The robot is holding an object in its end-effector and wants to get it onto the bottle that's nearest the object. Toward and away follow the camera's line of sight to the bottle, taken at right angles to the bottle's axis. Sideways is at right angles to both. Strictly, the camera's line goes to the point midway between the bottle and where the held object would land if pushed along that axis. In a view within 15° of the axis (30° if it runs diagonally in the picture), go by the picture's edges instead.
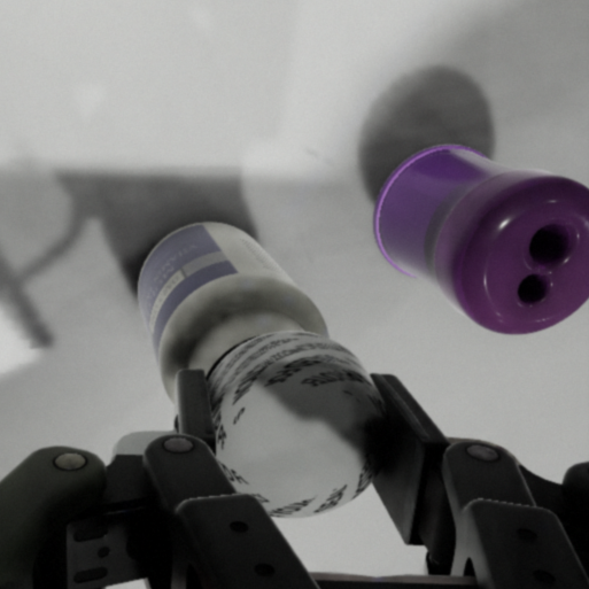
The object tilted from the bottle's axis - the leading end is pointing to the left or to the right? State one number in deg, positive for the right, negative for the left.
7
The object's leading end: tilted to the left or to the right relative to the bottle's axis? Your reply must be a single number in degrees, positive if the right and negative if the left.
7
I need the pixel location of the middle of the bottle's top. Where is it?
(268, 397)
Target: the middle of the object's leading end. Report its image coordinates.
(285, 405)
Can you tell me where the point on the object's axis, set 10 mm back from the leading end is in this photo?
(292, 428)
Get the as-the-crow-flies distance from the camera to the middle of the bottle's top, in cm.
17.5 cm
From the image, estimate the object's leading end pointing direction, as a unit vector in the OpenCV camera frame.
[0.01, -0.40, 0.92]
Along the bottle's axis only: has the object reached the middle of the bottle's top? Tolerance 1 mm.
No
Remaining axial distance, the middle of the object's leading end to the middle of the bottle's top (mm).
6.5 mm
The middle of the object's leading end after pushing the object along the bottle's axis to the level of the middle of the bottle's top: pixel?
(277, 392)
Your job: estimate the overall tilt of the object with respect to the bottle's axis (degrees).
8
